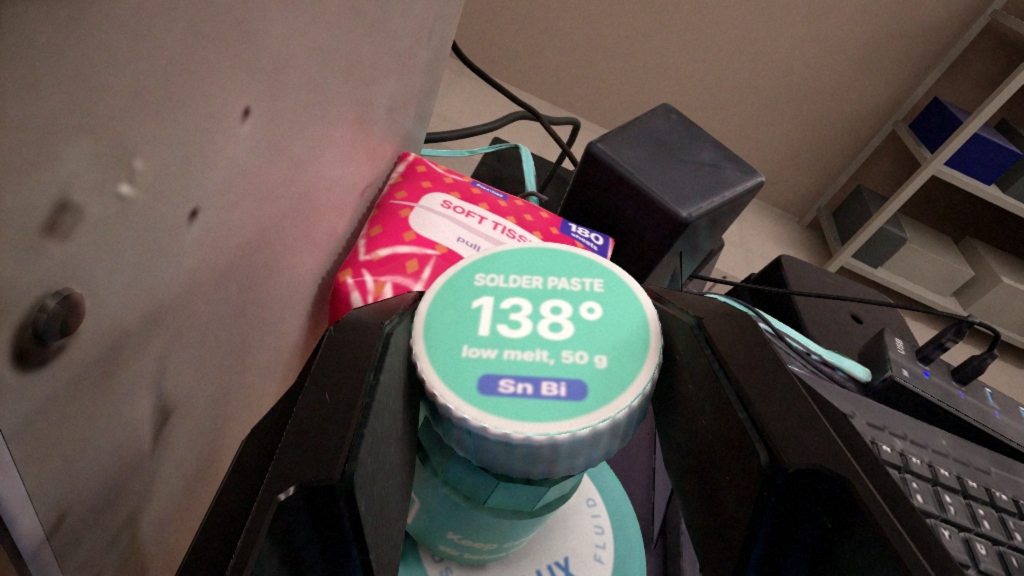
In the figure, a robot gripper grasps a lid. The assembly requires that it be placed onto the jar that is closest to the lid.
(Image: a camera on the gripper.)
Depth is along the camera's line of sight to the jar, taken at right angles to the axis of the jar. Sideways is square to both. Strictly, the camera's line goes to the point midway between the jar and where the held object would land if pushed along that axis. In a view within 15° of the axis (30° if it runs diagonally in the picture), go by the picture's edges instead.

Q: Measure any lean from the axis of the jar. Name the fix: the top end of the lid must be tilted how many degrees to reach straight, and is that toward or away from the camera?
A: 13 degrees away from the camera

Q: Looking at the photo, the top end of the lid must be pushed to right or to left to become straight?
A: right

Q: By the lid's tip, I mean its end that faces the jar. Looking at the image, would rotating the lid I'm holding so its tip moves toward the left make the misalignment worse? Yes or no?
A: No

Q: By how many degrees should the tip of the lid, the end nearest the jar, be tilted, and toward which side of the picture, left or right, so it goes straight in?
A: 17° to the left
